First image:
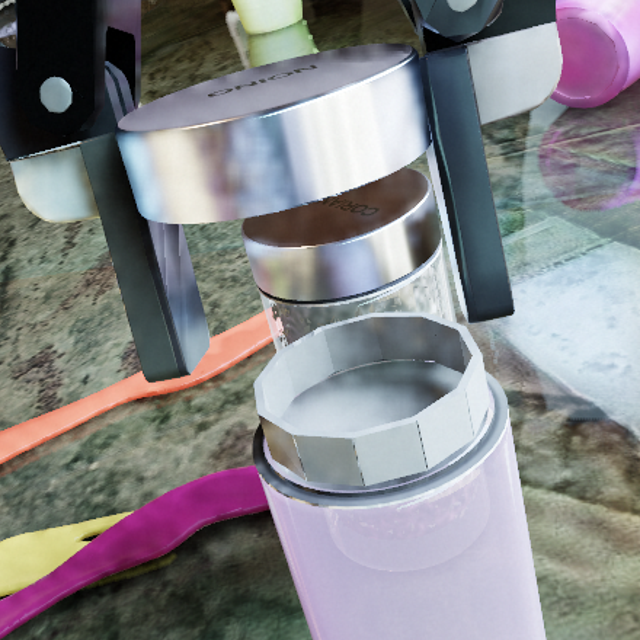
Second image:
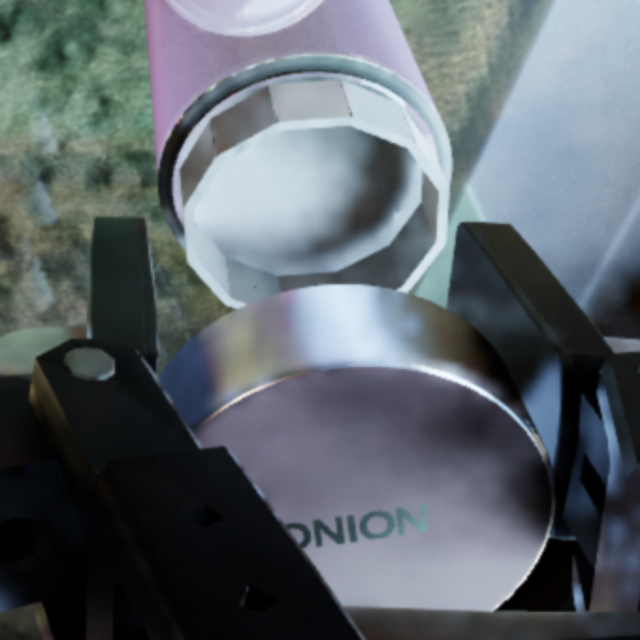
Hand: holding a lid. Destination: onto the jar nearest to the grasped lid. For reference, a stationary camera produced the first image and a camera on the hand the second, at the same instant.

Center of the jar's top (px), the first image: (363, 369)
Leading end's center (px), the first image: (283, 170)
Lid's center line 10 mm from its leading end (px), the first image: (266, 102)
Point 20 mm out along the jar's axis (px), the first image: (336, 260)
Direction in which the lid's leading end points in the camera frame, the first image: [0.24, 0.89, 0.39]
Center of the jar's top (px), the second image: (315, 226)
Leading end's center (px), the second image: (327, 438)
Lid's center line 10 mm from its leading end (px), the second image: (345, 506)
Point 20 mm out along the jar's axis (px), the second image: (340, 329)
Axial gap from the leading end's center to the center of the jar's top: 36.2 mm
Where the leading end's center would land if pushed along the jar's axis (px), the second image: (284, 232)
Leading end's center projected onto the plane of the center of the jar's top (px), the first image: (337, 378)
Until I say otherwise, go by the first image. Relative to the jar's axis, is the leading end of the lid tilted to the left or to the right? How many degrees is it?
Left, 1 deg
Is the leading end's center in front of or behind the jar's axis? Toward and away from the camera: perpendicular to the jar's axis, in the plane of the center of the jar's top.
In front
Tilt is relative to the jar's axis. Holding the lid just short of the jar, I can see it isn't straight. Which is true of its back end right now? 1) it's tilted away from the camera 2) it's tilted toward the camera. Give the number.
1
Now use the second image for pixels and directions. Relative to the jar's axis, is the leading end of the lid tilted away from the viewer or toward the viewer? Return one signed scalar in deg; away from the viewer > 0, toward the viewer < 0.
5
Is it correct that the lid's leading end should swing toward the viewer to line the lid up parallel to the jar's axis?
Yes
